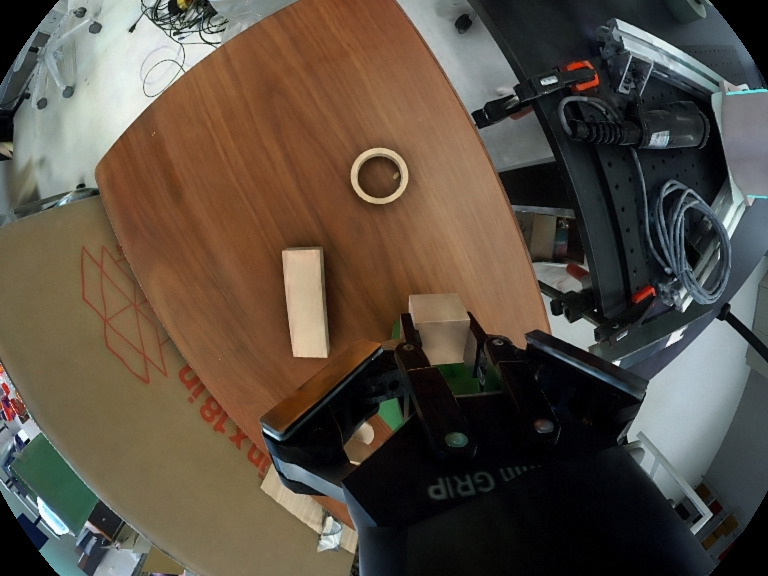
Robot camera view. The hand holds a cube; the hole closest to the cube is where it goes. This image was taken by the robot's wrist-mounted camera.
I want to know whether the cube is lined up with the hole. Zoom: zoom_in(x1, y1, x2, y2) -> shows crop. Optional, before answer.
zoom_in(340, 260, 510, 430)
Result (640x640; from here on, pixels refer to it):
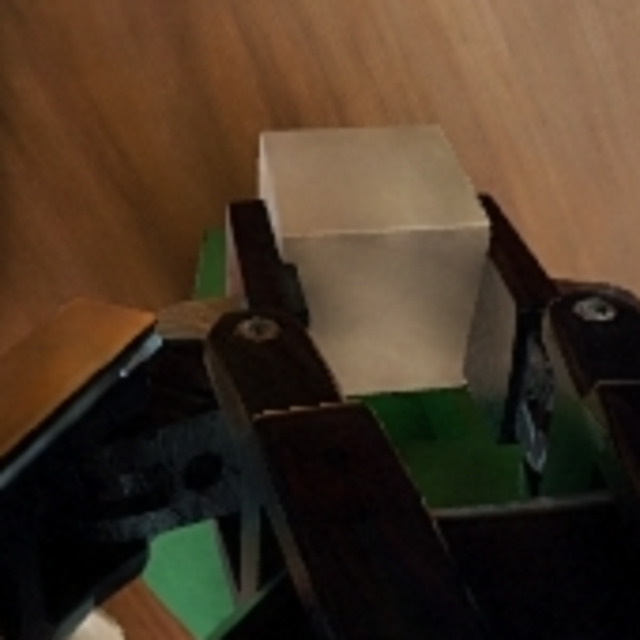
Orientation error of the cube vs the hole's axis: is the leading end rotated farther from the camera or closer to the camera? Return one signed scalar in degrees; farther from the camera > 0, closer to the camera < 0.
10
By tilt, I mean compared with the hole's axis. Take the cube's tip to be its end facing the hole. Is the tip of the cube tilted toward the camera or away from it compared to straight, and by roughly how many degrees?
Away from the camera, 10°
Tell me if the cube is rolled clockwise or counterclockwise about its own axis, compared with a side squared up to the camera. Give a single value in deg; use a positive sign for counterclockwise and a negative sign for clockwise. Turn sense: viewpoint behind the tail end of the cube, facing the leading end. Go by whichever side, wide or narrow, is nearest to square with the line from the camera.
13
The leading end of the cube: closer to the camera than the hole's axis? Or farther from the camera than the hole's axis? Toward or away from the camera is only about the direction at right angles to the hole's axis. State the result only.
closer
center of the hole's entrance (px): (350, 388)
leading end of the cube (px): (355, 333)
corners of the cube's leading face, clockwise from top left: (255, 283), (422, 274), (465, 388), (275, 401)
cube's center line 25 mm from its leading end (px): (367, 195)
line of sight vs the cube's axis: 52°
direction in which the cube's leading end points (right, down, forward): [0.02, 0.89, 0.45]
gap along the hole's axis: 14.6 mm
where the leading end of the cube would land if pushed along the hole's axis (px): (349, 413)
